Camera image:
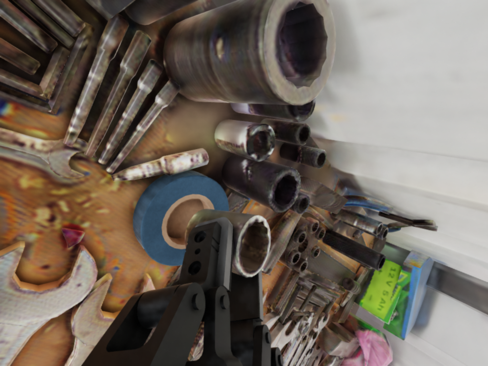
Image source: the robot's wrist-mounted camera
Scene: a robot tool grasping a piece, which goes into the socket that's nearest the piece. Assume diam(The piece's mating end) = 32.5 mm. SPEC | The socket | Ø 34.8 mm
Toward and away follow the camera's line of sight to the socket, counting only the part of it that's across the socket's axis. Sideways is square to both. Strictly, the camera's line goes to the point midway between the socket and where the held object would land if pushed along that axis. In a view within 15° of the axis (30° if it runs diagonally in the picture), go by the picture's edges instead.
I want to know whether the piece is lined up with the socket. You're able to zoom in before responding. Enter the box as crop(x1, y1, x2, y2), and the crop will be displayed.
crop(140, 160, 300, 320)
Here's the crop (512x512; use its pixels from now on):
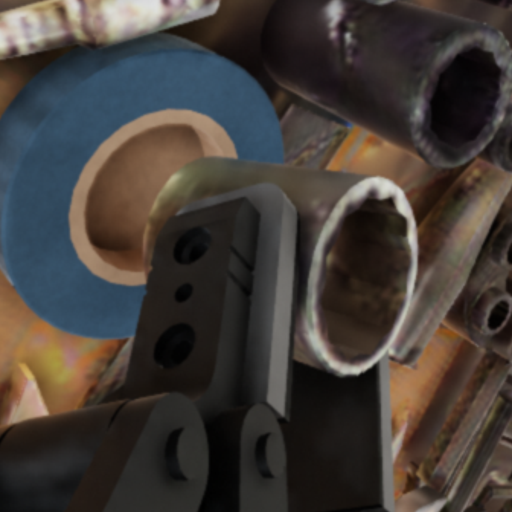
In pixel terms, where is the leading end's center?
(204, 235)
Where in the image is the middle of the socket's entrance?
(160, 198)
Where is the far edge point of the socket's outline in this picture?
(206, 236)
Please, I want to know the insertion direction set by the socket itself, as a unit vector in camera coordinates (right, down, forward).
[-0.63, -0.28, 0.72]
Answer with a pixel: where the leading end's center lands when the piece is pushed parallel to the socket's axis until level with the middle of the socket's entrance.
(158, 197)
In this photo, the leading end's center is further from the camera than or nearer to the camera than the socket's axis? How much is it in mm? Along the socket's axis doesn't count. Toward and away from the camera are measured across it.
nearer, 1 mm
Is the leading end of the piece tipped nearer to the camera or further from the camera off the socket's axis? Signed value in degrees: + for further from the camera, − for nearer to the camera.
-2
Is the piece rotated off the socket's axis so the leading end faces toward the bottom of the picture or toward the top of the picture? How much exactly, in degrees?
down, 18°
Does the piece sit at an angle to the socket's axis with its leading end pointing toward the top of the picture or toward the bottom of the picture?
down
